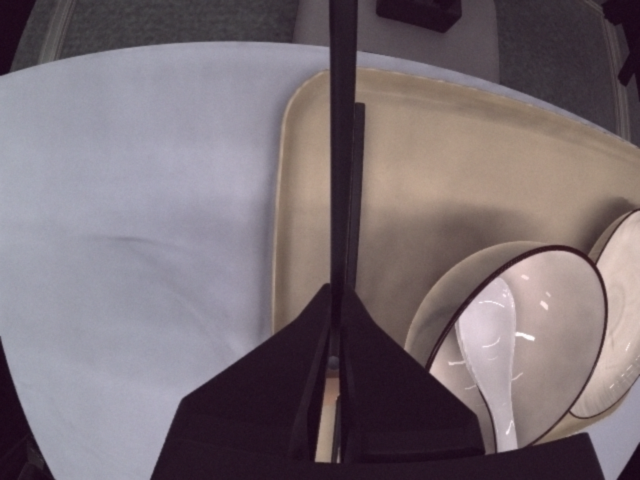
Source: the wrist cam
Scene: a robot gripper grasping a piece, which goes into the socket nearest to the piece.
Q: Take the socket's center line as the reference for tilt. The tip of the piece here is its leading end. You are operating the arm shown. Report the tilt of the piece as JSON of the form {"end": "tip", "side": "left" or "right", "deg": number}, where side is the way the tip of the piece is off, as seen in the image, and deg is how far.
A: {"end": "tip", "side": "right", "deg": 7}

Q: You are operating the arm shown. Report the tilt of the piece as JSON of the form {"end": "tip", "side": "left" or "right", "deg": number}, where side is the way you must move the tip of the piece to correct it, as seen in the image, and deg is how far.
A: {"end": "tip", "side": "left", "deg": 7}

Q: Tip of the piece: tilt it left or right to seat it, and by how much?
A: Left by 7°

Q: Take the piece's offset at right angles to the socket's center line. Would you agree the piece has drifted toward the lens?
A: No

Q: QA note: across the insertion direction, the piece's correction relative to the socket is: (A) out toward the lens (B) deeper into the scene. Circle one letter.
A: A

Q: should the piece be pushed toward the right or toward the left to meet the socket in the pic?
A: toward the right

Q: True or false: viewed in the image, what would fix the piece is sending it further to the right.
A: True

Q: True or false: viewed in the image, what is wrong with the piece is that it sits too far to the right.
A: False
